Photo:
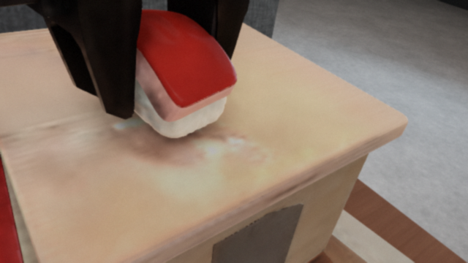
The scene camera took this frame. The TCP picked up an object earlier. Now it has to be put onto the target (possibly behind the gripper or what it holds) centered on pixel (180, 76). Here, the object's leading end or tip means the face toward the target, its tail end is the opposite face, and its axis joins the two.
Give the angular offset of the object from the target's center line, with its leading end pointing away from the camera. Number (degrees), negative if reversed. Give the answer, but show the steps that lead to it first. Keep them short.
Leading end at x=160, y=97
30 mm back along its center line: x=165, y=24
If it were straight, that would be at x=160, y=21
The difference has a component of 2.3 px towards the camera
At about 1.07 px/mm, that's 2.3 / 1.07 = 2.1 mm
Its tail end leans asin(2.1 / 30) = 4° that way, so its leading end points away from the camera
Answer: +4
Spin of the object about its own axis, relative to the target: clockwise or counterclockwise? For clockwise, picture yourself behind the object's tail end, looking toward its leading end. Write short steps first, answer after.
Across its leading end, its midline runs from x=129, y=108 to x=188, y=87
Matched to the target, that would run from x=126, y=105 to x=191, y=90
So it's rolled about 9° counterclockwise
Answer: Counterclockwise
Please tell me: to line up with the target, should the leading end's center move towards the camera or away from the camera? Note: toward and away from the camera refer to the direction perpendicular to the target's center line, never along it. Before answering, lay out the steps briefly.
Leading end at x=160, y=97, target at x=180, y=76
Gap along the axis ≈ 6.3 mm
Pushed straight on, it lands at x=160, y=110
Its miss has a component of 34.6 px towards the camera
Scale that way ≈ 1.18 px/mm
Offset = 34.6 / 1.18 = 29.3 mm
Answer: Away
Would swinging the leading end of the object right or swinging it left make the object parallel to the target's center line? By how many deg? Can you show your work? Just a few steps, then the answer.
Leading end at x=160, y=97
30 mm back along its center line: x=165, y=24
If it were straight, that would be at x=160, y=21
The difference has a component of 5.1 px right
At about 3.03 px/mm, that's 5.1 / 3.03 = 1.7 mm
Its tail end leans asin(1.7 / 30) = 3° that way, so its leading end points left
Answer: Right, 3°
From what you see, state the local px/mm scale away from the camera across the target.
1.0
